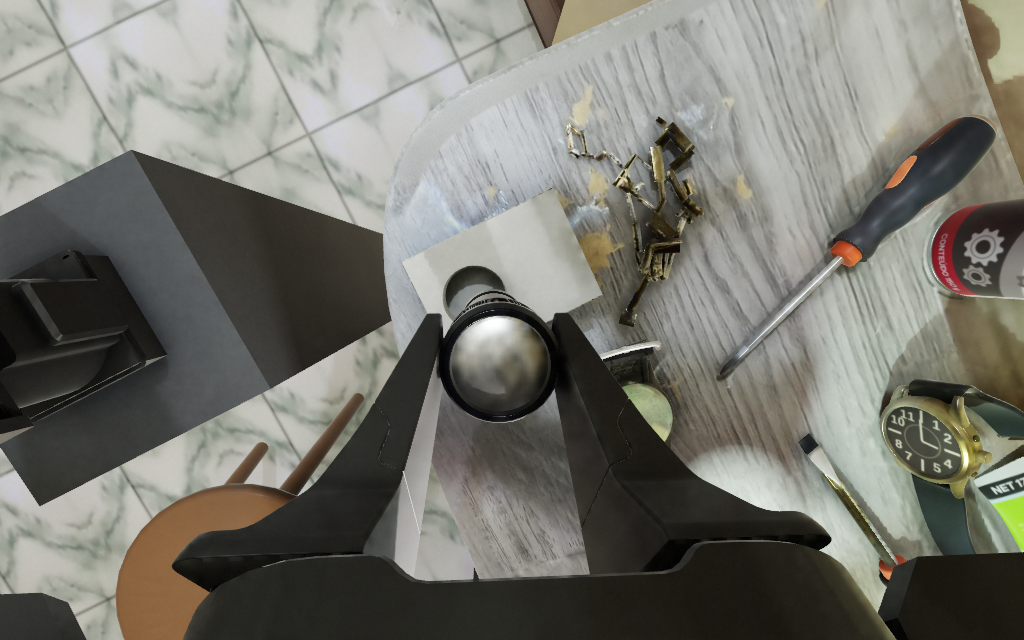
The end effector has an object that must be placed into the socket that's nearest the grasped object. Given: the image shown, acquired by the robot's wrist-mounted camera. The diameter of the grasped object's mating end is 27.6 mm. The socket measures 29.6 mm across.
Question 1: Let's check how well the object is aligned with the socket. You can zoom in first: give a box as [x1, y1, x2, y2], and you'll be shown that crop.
[410, 220, 620, 430]
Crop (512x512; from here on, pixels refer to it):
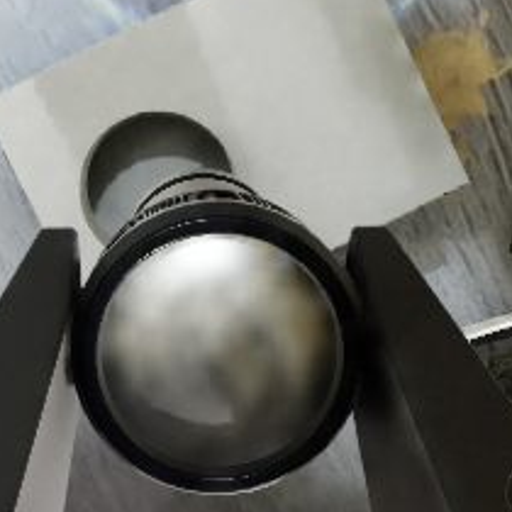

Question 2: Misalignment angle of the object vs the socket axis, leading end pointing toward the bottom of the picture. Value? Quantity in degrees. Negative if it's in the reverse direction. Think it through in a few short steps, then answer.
Leading end at (202, 242)
50 mm back along its center line: (208, 280)
If it were straight, that would be at (207, 276)
The difference has a component of 3.8 px toward the bottom of the picture
At about 6.76 px/mm, that's 3.8 / 6.76 = 0.6 mm
Its tail end leans asin(0.6 / 50) = 1° that way, so its leading end points toward the top of the picture
Answer: -1

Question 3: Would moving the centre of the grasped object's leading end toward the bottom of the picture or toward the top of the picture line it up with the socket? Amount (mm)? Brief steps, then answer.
Leading end at (202, 242), socket at (158, 189)
Gap along the axis ≈ 2.9 mm
Pushed straight in, it lands at (201, 240)
Its miss has a component of 50.9 px toward the bottom of the picture
Scale that way ≈ 5.27 px/mm
Offset = 50.9 / 5.27 = 9.7 mm
Answer: Up, 9.7 mm
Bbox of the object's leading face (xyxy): [128, 168, 275, 314]
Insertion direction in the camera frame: [-0.05, -0.10, 0.99]
